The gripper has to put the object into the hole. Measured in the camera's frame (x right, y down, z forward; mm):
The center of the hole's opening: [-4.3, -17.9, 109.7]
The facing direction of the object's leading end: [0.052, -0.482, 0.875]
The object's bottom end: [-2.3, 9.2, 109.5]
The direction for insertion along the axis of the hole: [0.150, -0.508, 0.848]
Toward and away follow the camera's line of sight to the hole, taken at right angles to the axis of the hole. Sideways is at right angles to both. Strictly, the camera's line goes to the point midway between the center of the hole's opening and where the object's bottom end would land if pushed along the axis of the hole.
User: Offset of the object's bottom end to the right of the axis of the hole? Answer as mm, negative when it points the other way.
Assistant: 11.4

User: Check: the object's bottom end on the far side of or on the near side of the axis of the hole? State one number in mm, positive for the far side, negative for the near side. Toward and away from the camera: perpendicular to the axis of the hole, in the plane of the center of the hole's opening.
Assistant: 20.6

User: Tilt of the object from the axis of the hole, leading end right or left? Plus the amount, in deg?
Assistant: 5° left

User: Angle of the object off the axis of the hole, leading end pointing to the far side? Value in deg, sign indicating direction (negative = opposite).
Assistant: 4
